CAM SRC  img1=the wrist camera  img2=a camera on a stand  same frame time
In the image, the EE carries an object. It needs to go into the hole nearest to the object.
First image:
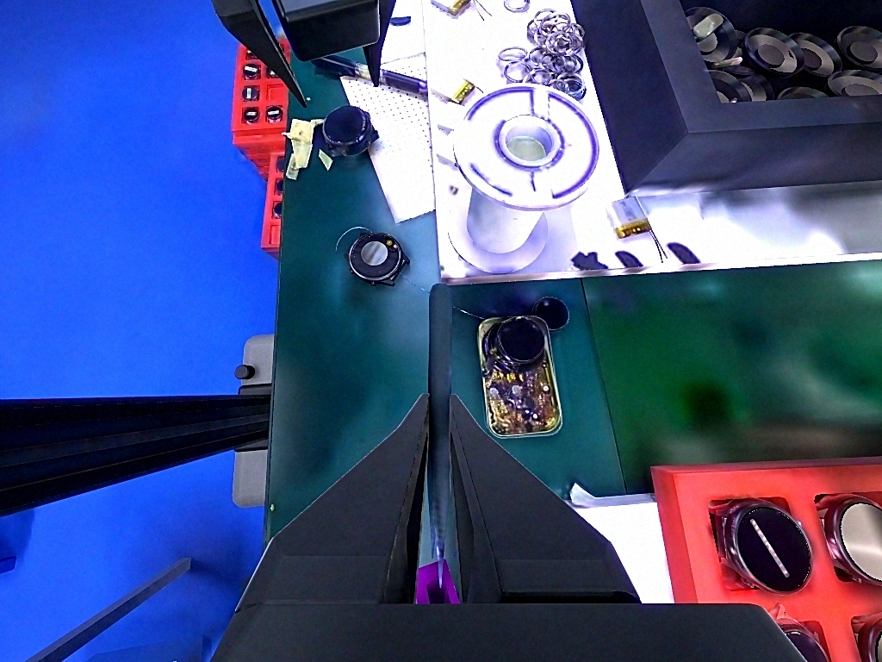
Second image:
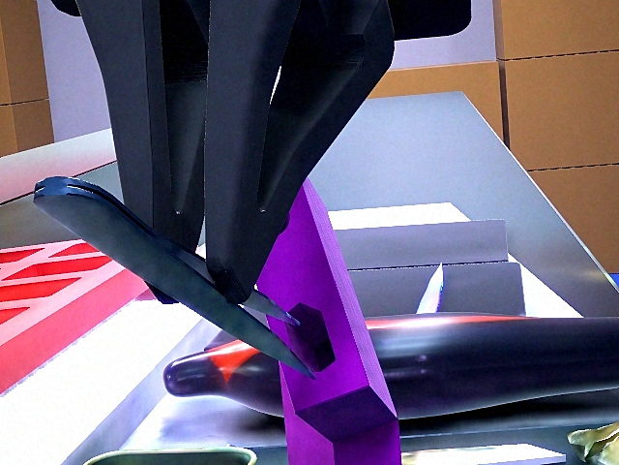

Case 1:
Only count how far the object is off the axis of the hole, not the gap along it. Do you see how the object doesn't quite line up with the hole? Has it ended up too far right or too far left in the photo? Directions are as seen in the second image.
It's ended up too far right.
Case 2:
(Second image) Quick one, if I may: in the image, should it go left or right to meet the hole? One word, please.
left
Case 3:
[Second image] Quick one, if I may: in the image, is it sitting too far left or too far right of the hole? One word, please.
right
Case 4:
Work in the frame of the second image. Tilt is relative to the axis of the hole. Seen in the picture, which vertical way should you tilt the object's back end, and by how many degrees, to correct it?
Up, 6°
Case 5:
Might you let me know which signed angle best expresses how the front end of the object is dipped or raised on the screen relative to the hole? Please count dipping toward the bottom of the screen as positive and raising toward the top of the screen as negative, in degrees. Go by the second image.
-6°
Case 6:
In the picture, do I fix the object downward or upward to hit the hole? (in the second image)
Fix it upward in the picture.
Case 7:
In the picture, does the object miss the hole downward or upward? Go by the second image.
It misses downward in the picture.
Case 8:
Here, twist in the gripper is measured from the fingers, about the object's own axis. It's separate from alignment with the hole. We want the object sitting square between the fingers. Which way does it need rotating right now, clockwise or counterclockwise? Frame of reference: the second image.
It needs rotating clockwise, by 17°.
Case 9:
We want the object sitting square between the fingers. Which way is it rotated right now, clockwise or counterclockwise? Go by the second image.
Right now it's rotated counterclockwise, by 17°.
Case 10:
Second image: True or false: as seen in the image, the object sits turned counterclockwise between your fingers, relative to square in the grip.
True
